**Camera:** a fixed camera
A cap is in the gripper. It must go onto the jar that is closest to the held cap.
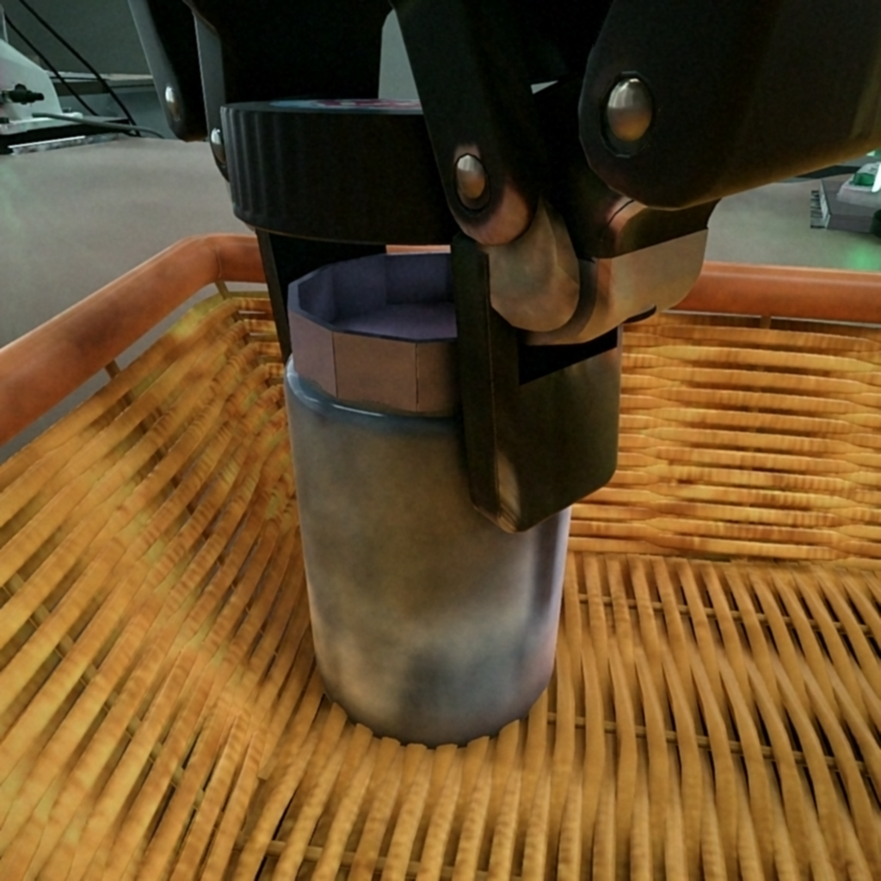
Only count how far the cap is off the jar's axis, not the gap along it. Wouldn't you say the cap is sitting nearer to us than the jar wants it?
Yes

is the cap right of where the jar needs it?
no

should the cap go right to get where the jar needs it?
yes

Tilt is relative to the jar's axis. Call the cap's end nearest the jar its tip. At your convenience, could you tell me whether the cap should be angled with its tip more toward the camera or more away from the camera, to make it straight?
Away

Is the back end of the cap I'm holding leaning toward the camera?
No.
